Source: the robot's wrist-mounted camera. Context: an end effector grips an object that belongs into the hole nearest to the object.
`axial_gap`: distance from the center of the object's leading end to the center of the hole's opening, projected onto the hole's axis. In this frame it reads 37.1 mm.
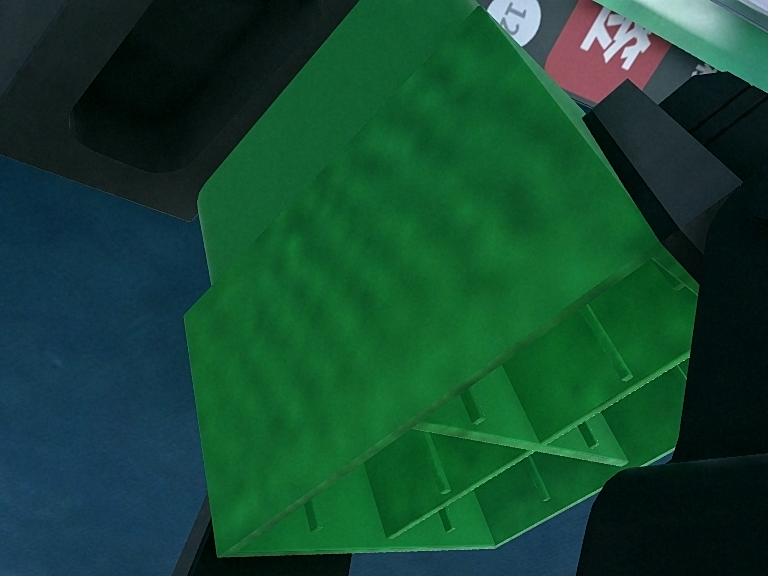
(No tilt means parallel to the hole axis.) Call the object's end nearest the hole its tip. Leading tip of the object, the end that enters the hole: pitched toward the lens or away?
Away
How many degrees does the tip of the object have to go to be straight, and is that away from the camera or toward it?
5°, toward the camera
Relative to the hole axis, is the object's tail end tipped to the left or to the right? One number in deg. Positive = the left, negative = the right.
0
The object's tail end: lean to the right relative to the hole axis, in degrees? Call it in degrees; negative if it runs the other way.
0
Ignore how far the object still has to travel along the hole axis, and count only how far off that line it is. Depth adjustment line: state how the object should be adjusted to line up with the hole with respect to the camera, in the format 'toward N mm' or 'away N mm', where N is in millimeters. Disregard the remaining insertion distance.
away 8.2 mm
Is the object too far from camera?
No
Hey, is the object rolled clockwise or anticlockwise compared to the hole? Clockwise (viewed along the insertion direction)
anticlockwise
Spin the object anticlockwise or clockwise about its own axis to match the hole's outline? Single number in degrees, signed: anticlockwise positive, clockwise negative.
-2
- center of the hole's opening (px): [193, 69]
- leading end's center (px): [343, 131]
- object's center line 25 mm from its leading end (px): [386, 235]
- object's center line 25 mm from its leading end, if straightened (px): [389, 244]
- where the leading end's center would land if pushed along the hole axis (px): [292, 5]
